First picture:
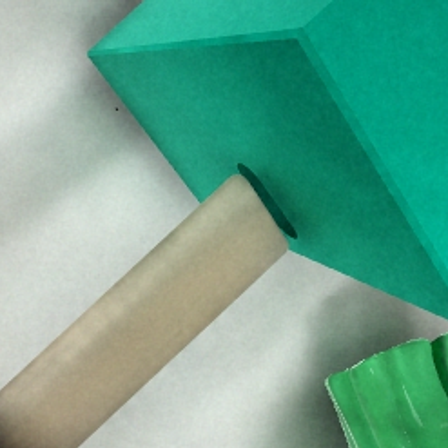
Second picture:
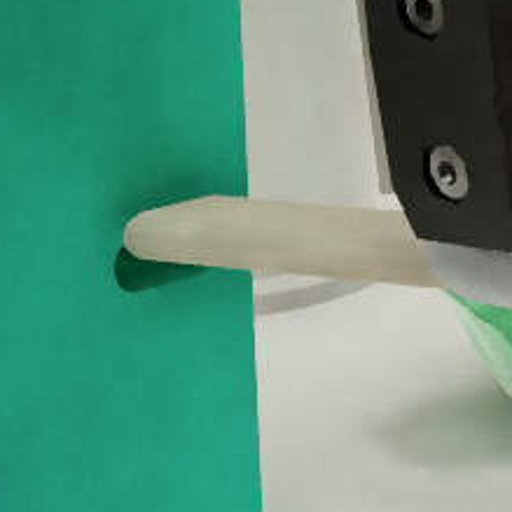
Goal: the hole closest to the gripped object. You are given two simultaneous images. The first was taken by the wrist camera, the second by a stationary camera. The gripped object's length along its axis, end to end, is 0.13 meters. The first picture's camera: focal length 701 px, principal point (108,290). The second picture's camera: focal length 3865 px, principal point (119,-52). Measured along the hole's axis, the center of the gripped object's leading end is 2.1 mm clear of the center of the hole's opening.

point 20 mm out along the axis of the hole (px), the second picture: (312,286)
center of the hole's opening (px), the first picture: (267,202)
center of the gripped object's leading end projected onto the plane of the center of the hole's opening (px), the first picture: (275,199)
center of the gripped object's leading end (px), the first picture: (264,209)
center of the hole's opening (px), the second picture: (168,256)
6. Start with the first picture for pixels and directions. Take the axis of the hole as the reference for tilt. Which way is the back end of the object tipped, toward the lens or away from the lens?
Toward the lens
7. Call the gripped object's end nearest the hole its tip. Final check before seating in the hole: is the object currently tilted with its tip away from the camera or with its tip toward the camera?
It is tilted with its tip 5.8° away from the camera.
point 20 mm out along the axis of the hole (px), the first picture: (164,296)
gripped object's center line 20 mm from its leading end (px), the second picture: (310,237)
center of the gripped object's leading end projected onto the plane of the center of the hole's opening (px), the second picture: (157,223)
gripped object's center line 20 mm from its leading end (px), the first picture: (160,308)
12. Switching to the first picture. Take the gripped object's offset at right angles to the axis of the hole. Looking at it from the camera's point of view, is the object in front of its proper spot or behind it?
front
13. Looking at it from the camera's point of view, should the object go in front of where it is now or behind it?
behind
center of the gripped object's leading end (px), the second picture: (172,226)
